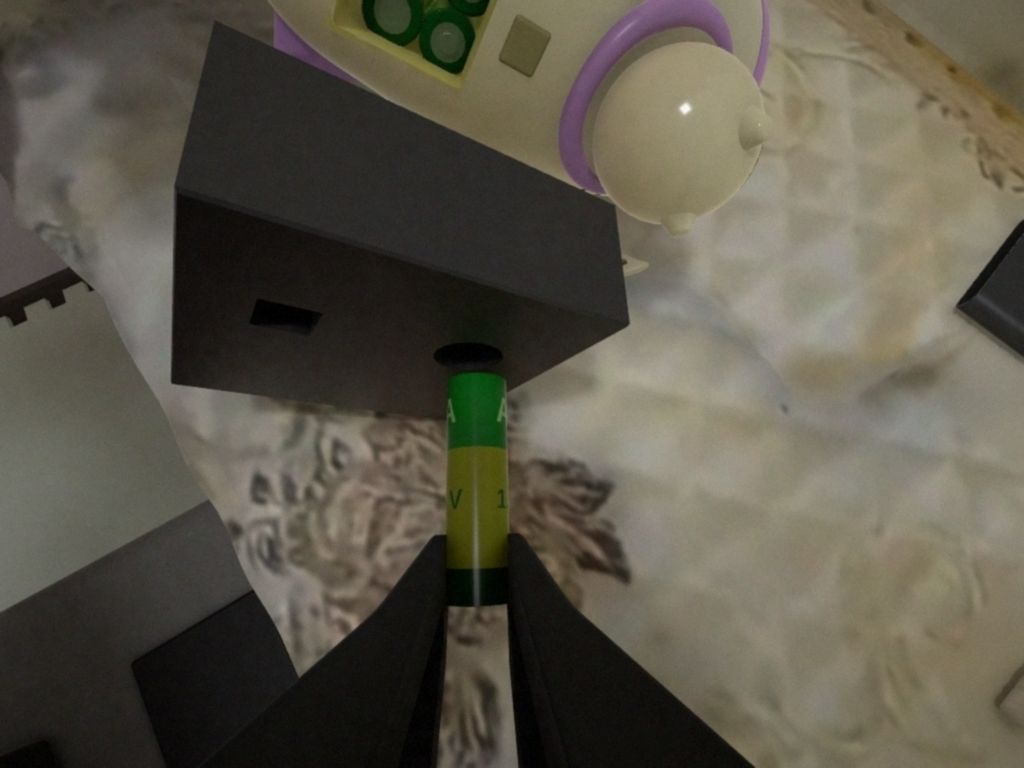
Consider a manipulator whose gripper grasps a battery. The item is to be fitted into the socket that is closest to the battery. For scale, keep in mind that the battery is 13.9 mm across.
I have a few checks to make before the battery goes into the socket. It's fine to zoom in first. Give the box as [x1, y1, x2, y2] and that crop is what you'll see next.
[320, 330, 640, 650]
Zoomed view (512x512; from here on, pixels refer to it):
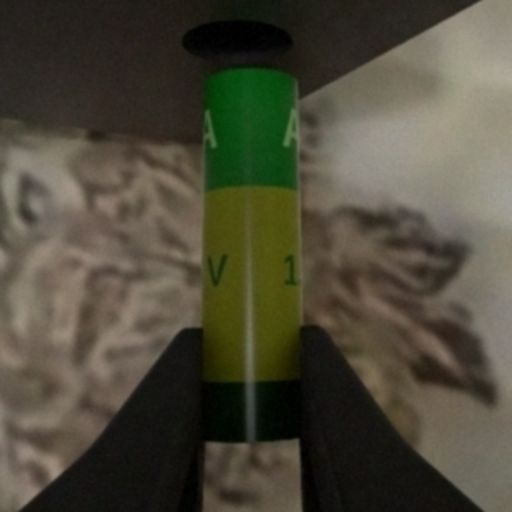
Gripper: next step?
Shift the battery 2.0 mm left and 8.1 mm towards the camera. Then guide it straight in.
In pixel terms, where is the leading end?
(251, 74)
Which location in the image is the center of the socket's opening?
(237, 43)
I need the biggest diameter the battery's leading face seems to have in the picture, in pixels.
93 px
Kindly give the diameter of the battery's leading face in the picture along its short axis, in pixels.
30 px
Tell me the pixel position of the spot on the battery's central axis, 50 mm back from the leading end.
(252, 434)
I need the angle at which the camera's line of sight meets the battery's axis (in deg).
71 degrees
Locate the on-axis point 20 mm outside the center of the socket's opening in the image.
(237, 181)
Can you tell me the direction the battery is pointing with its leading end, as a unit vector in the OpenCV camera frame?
[-0.02, -0.95, 0.31]
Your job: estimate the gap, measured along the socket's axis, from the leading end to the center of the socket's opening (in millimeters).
1.7 mm
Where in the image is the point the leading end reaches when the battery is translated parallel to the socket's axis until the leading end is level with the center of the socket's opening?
(251, 64)
